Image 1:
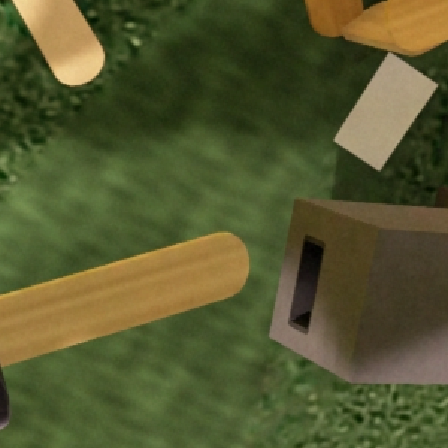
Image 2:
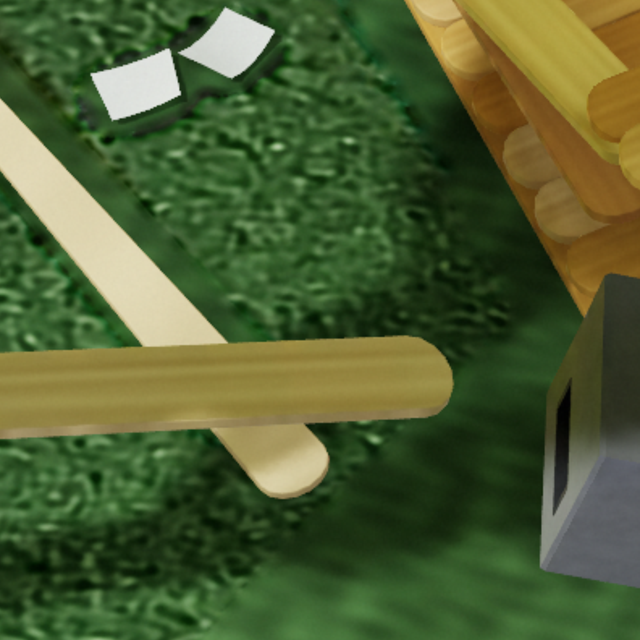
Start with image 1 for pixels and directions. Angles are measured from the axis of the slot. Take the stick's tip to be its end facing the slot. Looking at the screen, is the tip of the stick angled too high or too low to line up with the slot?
Too high
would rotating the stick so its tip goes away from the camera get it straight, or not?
yes
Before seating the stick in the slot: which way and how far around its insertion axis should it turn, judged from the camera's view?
clockwise 4°
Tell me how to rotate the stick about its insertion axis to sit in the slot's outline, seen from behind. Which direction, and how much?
Clockwise, 4 degrees
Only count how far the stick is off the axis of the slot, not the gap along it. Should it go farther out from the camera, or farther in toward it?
Farther out from the camera, 3.8 mm.
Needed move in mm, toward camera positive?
-3.8 mm
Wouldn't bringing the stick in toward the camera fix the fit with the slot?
No
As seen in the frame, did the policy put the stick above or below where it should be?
Above
